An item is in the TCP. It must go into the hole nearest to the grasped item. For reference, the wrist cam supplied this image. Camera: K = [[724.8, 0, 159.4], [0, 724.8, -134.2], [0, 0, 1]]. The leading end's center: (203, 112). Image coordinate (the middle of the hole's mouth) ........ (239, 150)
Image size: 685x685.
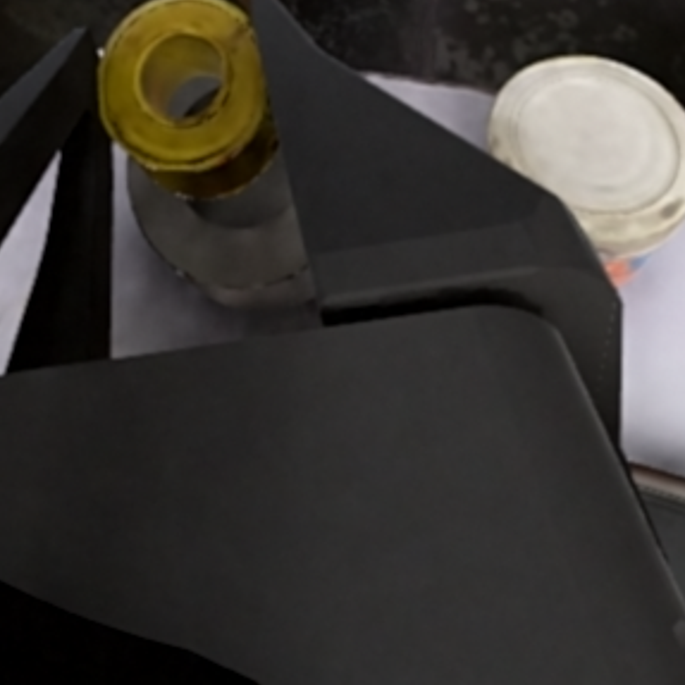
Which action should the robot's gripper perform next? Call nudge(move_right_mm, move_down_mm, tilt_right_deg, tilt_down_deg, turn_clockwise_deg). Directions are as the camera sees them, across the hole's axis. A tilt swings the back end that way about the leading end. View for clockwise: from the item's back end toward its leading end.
nudge(0.4, -2.8, -4, -7, 0)
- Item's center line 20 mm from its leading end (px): (180, 76)
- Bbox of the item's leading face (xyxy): [126, 35, 285, 199]
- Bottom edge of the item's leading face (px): (209, 200)
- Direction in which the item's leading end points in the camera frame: [0.25, 0.58, 0.78]
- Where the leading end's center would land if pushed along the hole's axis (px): (238, 163)
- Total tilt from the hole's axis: 8°
